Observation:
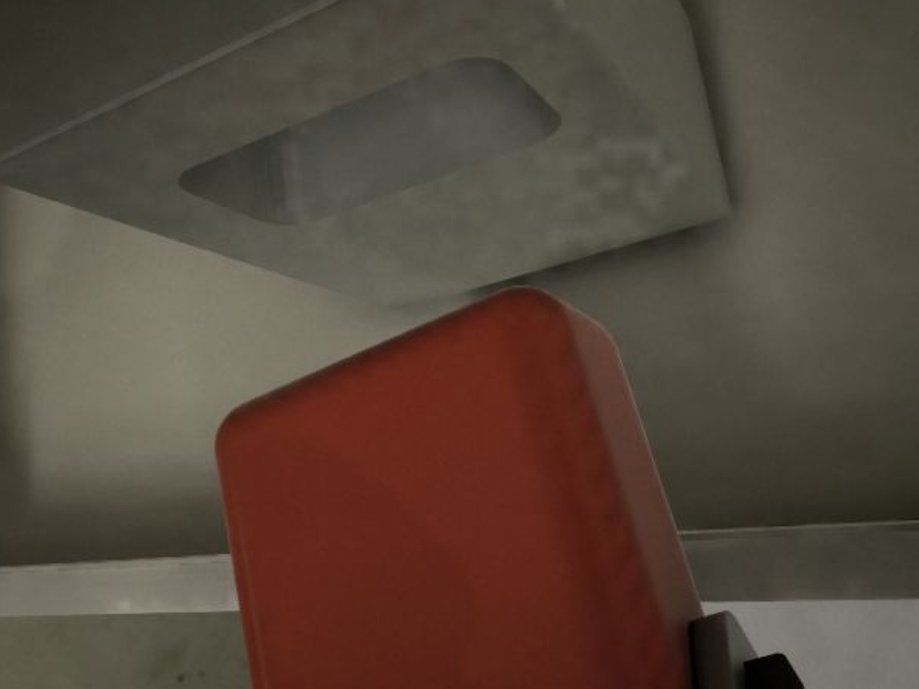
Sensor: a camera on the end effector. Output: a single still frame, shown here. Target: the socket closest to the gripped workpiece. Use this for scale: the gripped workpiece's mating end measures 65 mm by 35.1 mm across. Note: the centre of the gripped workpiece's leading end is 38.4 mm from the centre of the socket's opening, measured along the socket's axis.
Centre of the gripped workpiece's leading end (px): [404, 359]
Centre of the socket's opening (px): [368, 155]
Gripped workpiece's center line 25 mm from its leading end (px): [439, 505]
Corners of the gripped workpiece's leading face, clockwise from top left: [216, 406], [521, 271], [590, 312], [318, 424]
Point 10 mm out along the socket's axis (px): [374, 206]
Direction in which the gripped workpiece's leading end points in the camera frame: [-0.24, -0.91, 0.34]
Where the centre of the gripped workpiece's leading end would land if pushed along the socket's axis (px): [378, 150]
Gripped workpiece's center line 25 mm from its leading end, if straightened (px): [423, 510]
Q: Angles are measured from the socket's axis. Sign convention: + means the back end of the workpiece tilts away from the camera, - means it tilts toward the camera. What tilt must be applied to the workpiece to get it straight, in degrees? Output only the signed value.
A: +6
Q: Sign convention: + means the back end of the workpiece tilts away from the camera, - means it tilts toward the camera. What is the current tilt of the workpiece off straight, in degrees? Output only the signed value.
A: -6
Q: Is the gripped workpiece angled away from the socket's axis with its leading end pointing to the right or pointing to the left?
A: Left
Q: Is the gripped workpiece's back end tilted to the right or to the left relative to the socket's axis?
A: Right
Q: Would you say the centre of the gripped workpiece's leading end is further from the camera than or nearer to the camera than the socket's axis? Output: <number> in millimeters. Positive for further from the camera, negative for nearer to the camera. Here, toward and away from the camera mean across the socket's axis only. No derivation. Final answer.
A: -2
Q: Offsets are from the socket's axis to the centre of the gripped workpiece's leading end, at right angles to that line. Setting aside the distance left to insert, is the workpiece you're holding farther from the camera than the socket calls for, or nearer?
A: Nearer
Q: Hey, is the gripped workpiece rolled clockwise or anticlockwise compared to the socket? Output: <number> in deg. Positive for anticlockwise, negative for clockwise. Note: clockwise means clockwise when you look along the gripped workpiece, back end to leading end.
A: 0
